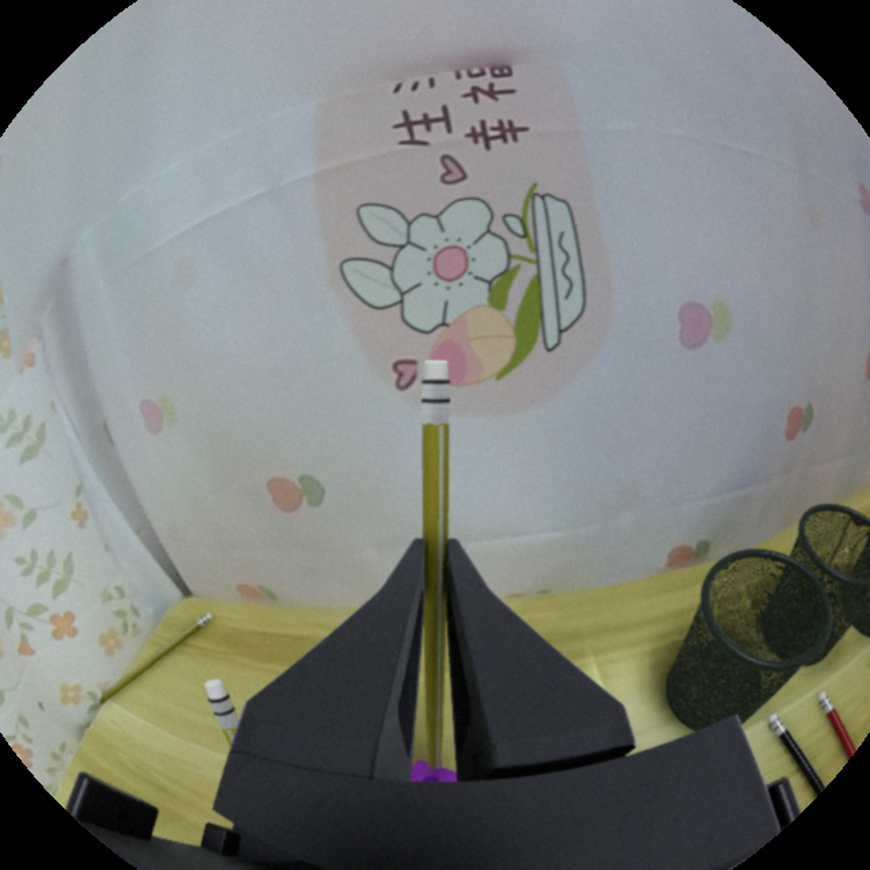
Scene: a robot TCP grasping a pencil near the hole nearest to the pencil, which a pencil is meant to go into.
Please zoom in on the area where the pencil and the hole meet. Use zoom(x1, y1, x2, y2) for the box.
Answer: zoom(350, 670, 490, 810)
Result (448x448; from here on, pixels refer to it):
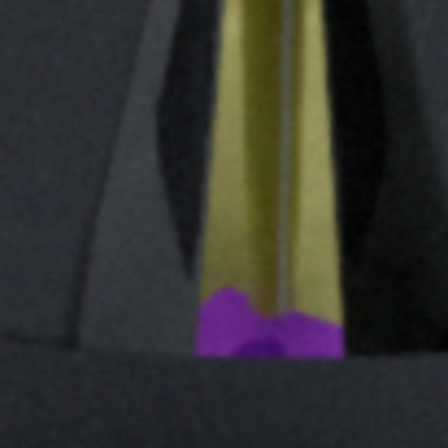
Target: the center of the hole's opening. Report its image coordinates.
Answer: [260, 355]
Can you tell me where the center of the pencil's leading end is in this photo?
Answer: [272, 299]
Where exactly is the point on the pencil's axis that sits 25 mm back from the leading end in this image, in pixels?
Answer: [272, 221]
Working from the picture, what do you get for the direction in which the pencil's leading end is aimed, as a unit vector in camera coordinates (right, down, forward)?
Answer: [0.00, 0.99, 0.15]
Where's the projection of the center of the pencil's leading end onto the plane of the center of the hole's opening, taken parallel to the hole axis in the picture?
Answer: [282, 352]
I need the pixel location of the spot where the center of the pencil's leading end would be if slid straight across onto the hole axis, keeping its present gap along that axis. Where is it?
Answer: [249, 302]
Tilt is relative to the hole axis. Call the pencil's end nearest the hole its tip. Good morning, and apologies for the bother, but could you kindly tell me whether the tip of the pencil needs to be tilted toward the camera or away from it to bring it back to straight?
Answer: Toward
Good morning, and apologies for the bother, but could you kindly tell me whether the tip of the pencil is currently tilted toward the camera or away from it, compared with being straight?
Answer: Away
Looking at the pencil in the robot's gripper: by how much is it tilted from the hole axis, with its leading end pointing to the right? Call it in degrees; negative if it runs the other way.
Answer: -4.2
